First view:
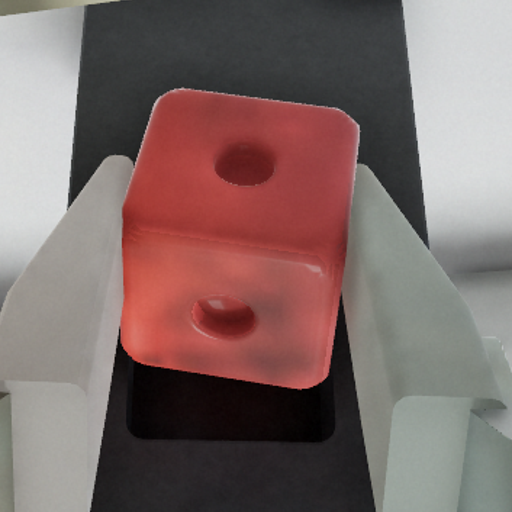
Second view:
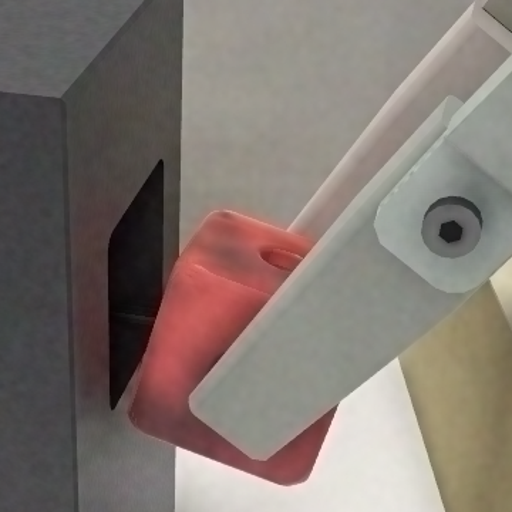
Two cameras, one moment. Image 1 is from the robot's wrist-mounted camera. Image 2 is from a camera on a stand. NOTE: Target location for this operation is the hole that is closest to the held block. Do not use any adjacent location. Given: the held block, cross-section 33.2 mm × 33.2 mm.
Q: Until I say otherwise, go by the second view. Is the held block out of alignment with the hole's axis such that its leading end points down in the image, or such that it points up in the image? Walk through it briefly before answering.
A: Leading end at (166, 312)
10 mm back along its center line: (220, 332)
If it were straight, that would be at (222, 320)
The difference has a component of 12.2 px down in the image
At about 5.77 px/mm, that's 12.2 / 5.77 = 2.1 mm
Its tail end leans asin(2.1 / 10) = 12° that way, so its leading end points up in the image
=> Up

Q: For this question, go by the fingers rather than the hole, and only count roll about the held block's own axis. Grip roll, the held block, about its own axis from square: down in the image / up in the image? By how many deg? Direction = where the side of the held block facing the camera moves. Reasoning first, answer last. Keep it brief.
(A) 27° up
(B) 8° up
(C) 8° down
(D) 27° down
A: Across its leading end, its midline runs from (140, 391) to (194, 228)
Square in the fingers, that would run from (144, 385) to (191, 233)
So it's rolled about 8° up in the image
=> B

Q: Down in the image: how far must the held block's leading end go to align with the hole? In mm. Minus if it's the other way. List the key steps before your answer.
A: Leading end at (166, 312), hole at (137, 283)
Gap along the axis ≈ 5.5 mm
Pushed straight in, it lands at (136, 308)
Its miss has a component of 24.5 px down in the image
Scale that way ≈ 5.73 px/mm
Offset = 24.5 / 5.73 = 4.3 mm
=> -4.3

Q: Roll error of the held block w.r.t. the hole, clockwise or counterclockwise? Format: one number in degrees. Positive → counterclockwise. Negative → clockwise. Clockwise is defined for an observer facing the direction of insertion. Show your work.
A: Across its leading end, its midline runs from (140, 391) to (194, 228)
Matched to the hole, that would run from (144, 384) to (190, 234)
So it's rolled about 10° clockwise
=> -10

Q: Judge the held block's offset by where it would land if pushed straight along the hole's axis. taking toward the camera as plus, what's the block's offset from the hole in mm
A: -1.6 mm

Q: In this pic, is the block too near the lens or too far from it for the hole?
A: Too far

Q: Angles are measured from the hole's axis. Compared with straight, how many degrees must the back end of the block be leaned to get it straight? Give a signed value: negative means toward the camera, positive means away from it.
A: -7°
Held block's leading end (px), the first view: (236, 303)
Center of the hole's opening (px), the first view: (230, 341)
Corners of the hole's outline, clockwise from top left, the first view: (134, 248), (326, 252), (336, 442), (124, 438)
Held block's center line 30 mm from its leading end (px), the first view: (243, 176)
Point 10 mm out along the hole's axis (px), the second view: (192, 291)
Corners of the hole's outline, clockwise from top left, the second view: (164, 152), (162, 320), (110, 417), (107, 238)
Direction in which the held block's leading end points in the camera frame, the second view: [-0.93, -0.35, 0.09]
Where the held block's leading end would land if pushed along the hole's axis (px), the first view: (235, 316)

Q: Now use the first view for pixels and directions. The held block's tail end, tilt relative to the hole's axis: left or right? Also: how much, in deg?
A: Left, 1°

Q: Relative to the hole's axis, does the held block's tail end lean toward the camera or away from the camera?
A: Away

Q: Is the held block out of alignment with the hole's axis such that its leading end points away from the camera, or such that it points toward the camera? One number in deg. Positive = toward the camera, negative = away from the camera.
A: +14
